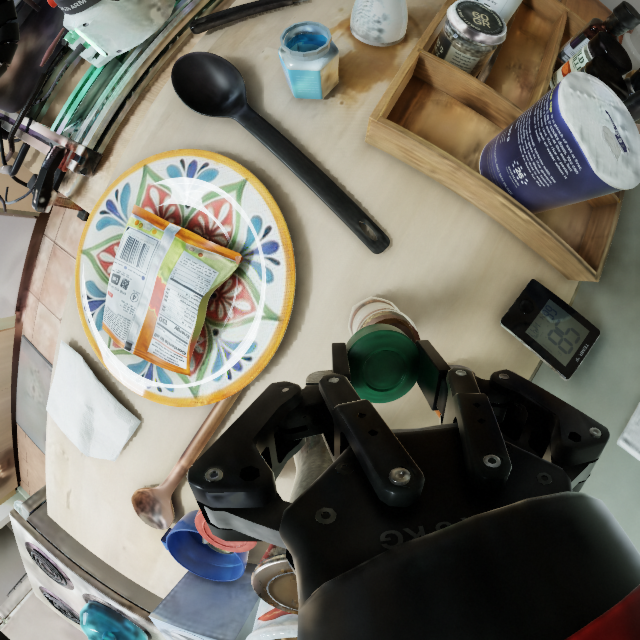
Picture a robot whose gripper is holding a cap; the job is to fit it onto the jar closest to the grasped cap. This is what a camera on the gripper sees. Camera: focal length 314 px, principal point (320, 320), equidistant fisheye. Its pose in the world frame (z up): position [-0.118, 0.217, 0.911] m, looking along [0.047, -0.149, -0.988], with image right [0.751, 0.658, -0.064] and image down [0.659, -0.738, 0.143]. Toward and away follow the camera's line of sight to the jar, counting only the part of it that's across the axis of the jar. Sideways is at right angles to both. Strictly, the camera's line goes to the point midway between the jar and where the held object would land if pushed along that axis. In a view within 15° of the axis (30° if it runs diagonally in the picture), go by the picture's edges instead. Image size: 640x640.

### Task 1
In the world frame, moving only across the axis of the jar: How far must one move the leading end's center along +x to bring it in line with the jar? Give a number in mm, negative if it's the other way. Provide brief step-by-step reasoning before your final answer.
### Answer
Move right ≈ 9.2 mm, along [0.31, 0.95, 0.00]
Move farther from the camera ≈ 0.2 mm, along [0.95, -0.31, 0.00]
x: 9.2 × 0.31 + 0.2 × 0.95 = 3.0 mm
Answer: 3.0

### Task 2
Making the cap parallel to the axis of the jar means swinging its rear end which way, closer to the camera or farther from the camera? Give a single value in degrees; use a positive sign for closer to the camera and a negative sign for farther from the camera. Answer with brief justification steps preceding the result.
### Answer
Leading end at (378, 357)
10 mm back along its center line: (381, 364)
If it were straight, that would be at (380, 362)
The difference has a component of 2.0 px farther from the camera
At about 1.78 px/mm, that's 2.0 / 1.78 = 1.1 mm
Its rear end leans asin(1.1 / 10) = 6° that way, so its leading end points closer to the camera
Answer: 6

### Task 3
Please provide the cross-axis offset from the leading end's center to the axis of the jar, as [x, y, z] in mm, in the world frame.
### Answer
[3.0, 8.7, 0.0]

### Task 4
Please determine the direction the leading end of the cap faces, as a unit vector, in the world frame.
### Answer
[-0.10, 0.04, -0.99]

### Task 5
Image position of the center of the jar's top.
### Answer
(391, 348)

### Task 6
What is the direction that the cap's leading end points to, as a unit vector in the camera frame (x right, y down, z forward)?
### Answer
[0.01, -0.24, 0.97]

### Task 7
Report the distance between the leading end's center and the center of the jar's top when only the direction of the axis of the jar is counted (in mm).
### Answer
4.0 mm

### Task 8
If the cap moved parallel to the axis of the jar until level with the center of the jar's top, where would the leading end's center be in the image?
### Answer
(377, 356)
